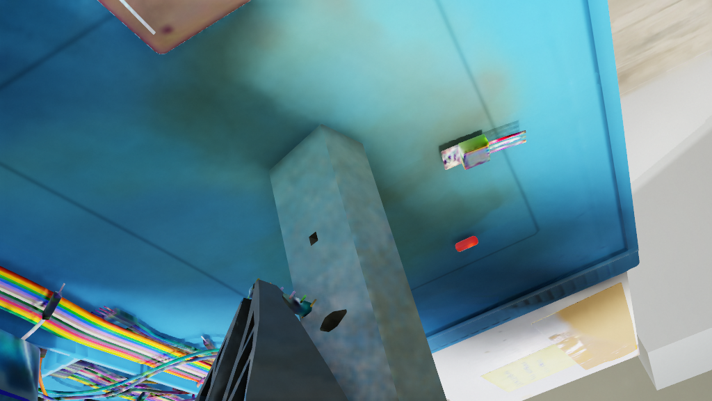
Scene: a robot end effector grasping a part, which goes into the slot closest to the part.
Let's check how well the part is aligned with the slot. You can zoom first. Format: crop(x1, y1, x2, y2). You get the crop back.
crop(210, 220, 390, 400)
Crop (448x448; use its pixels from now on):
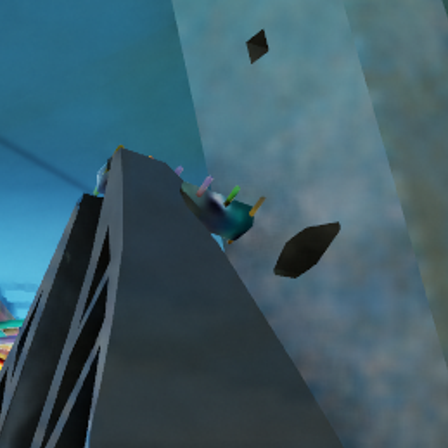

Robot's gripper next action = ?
Swing the part's back end 7.9° toward the bottom of the picture and 14.3° to the near side, pivoting on its leading end. Shift the part 1.5 mm toward the bottom of the picture. Then guide it straight in.

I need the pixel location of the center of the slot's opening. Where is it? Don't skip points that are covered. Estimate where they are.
(306, 249)

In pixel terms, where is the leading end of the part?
(254, 223)

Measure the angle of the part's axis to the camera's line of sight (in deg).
62.7°

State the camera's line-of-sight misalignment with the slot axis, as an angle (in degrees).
46.0°

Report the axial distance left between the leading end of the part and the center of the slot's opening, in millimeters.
7.2 mm

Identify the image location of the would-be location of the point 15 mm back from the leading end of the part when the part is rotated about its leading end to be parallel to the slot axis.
(135, 200)

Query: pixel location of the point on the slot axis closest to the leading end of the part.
(254, 239)

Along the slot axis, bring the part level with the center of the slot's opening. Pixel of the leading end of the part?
(305, 233)
